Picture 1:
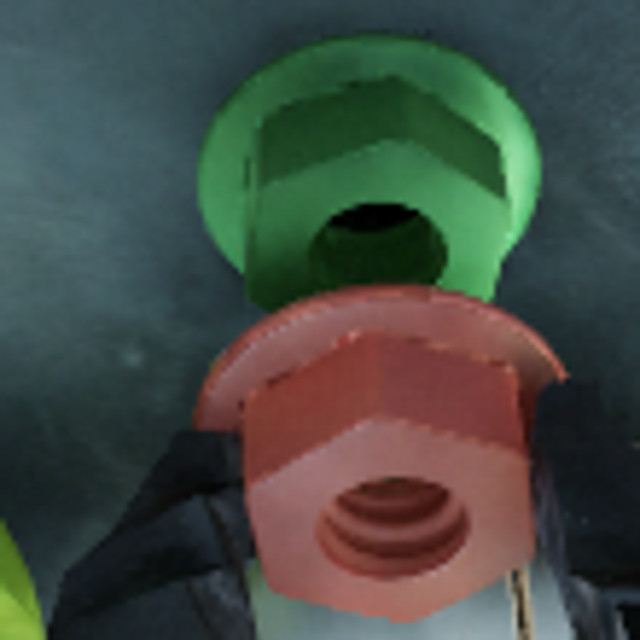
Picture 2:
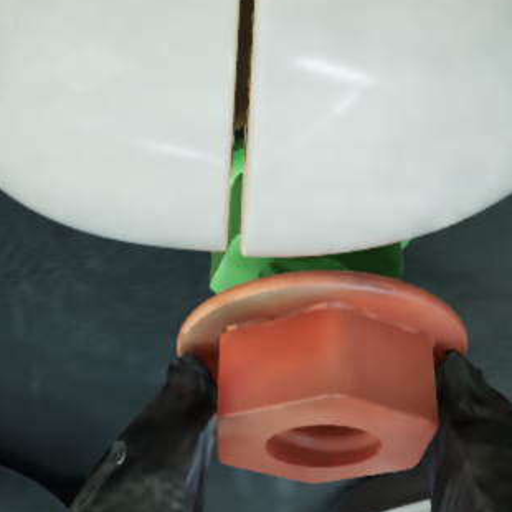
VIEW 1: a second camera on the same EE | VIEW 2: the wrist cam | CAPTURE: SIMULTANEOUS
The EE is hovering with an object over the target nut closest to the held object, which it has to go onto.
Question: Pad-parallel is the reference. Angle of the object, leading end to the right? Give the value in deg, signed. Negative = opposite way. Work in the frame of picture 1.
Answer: -1
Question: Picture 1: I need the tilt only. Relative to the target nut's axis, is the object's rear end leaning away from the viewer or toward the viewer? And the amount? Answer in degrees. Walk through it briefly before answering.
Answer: Leading end at (383, 422)
10 mm back along its center line: (391, 503)
If it were straight, that would be at (392, 503)
The difference has a component of 0.7 px toward the viewer
At about 7.67 px/mm, that's 0.7 / 7.67 = 0.1 mm
Its rear end leans asin(0.1 / 10) = 1° that way, so its leading end points away from the viewer
So: 1 degree toward
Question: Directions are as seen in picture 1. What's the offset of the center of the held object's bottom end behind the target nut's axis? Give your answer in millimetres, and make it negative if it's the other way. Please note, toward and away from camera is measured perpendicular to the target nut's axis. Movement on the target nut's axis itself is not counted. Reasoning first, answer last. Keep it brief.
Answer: Picture 1: leading end at (383, 422), target nut at (377, 257)
Picture 2: leading end at (321, 343), target nut at (304, 282)
Let g be the gap along the axis, d the offset away from picture 1's camera, and s the offset to the right in picture 1
s ≈ -1.0 mm
In picture 1 it looks 14.9 mm out along the axis: 0.64 g + 0.77 d = 14.9
In picture 2 it looks 7.4 mm out along the axis: 0.84 g - 0.54 d - 0.07 s = 7.4
Solving: g = 13.8 mm, d = 7.9 mm
So: 7.9
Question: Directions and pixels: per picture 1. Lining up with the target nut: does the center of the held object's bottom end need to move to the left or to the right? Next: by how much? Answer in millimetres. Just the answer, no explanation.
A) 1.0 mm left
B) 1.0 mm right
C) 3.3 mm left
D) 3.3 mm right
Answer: B
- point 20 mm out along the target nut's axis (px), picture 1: (393, 407)
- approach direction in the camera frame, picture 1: [-0.13, -0.58, 0.81]
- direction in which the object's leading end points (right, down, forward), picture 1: [-0.13, -0.57, 0.81]
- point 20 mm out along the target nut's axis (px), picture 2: (304, 417)
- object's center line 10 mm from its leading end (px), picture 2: (322, 421)
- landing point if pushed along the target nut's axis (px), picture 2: (320, 250)
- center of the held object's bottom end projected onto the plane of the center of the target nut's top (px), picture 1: (373, 321)
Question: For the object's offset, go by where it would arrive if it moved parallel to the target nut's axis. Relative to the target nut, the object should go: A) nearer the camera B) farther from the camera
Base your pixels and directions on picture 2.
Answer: B
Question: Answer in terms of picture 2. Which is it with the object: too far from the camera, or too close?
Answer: Too close to the camera, 7.8 mm.
